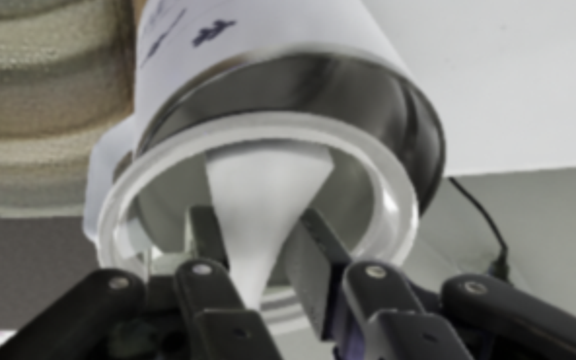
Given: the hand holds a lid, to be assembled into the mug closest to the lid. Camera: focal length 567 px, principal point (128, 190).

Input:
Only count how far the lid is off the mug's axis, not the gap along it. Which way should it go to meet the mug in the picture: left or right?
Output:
Right

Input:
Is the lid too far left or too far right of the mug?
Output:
left

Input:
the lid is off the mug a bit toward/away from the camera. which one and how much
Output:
away, 8 mm

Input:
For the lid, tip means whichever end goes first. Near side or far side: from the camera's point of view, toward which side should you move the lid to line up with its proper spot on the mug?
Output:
Near side

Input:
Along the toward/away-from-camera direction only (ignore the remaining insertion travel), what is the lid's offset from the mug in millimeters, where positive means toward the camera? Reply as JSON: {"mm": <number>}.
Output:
{"mm": -8}
